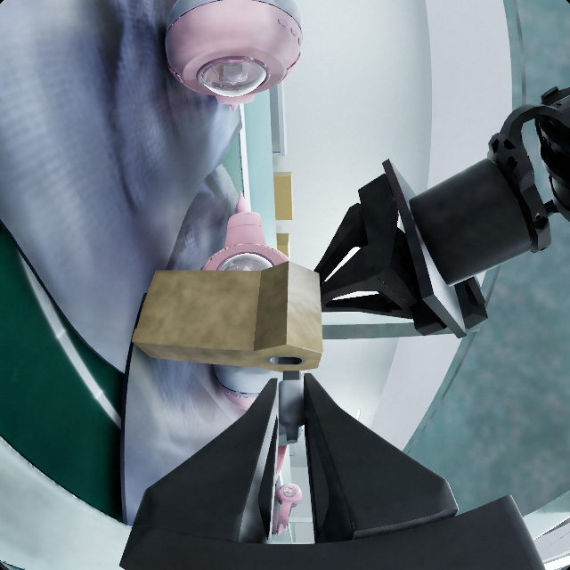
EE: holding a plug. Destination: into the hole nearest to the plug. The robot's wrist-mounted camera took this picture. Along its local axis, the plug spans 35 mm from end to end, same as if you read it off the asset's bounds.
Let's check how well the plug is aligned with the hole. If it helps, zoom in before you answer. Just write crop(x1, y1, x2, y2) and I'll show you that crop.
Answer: crop(220, 330, 370, 480)
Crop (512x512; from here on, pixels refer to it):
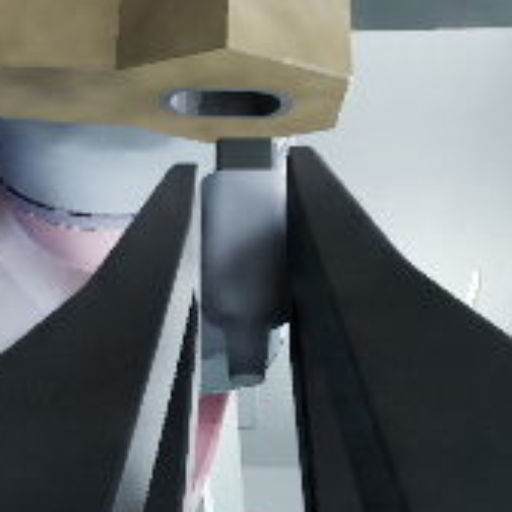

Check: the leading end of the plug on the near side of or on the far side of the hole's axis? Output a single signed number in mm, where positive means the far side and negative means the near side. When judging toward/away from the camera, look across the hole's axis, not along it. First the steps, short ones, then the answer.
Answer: Leading end at (246, 143), hole at (226, 104)
Gap along the axis ≈ 5.7 mm
Pushed straight in, it lands at (246, 104)
Its miss has a component of 0.3 px to the near side
Scale that way ≈ 2.69 px/mm
Offset = 0.3 / 2.69 = 0.1 mm
Final answer: -0.1

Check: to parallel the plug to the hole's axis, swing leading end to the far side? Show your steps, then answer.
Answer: If it were straight, the plug would be seen about 71° from end-on
It's seen about 53° from end-on
Its tail end leans 71 - 53 = 18° to the near side, so its leading end points to the far side
Final answer: No

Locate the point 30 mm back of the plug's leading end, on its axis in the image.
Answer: (247, 345)

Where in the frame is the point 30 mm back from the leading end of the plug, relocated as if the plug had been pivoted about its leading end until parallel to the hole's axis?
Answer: (241, 366)

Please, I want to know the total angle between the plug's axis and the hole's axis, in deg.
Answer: 18°
